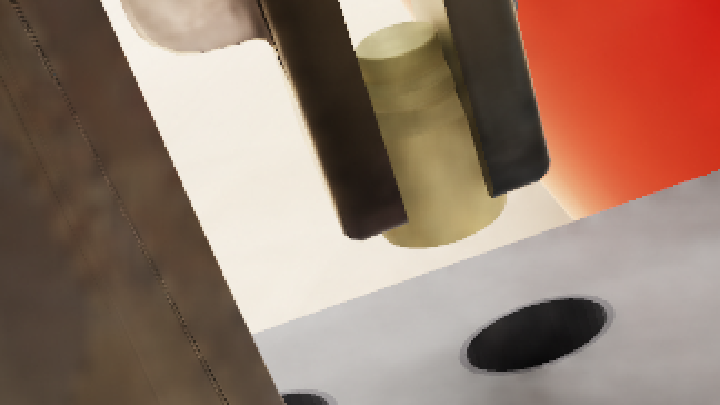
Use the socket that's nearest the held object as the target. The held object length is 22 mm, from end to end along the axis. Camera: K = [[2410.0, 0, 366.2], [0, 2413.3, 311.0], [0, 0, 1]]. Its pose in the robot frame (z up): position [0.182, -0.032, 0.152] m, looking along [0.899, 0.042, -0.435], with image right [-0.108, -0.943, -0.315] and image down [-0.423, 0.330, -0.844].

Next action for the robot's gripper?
Swing the held object's tail end 3° left and 7° away from the camera, pivoting on its bottom. Shift the held object 0.0051 m right and 0.0075 m towards the camera. Then guide it straight in.
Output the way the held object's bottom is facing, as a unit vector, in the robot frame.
[0.12, 0.05, -0.99]
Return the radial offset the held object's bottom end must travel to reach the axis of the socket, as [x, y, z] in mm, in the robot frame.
[-7.6, -5.0, 0.0]
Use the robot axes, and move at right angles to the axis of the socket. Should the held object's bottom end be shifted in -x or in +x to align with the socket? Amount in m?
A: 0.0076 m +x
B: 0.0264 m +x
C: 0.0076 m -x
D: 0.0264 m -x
C
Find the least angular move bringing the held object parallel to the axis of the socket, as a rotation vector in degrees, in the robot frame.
[-3, 7, 0]
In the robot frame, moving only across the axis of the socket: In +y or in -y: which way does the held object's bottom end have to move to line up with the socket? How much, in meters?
0.0050 m -y
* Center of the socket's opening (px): (536, 334)
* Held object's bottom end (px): (445, 219)
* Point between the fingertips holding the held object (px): (427, 164)
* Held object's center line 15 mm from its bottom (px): (410, 97)
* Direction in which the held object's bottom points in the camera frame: [0.25, 0.80, 0.54]
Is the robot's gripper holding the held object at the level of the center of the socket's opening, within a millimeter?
No
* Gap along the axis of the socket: 0.0125 m
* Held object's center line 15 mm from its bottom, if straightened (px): (401, 93)
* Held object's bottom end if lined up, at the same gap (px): (501, 231)
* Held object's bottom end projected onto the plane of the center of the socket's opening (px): (480, 319)
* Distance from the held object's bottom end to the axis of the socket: 0.0091 m
